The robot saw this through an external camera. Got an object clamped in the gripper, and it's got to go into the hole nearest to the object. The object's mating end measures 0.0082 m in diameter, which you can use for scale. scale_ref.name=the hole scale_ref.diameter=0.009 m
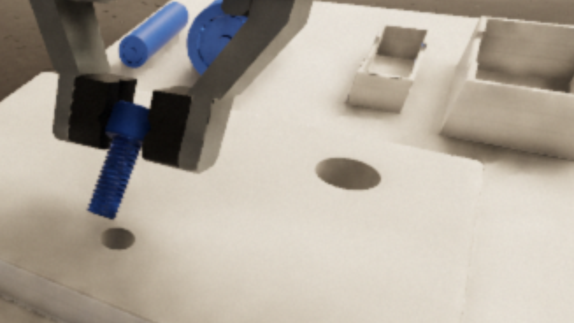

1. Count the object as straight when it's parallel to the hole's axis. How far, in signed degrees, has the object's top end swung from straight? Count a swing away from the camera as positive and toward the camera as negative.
+39°
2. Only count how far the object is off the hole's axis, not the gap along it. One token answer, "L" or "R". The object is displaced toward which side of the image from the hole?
L
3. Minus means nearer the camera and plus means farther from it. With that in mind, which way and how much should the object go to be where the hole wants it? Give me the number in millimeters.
-2.3 mm
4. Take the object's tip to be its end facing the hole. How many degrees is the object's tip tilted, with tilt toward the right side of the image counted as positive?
-17°
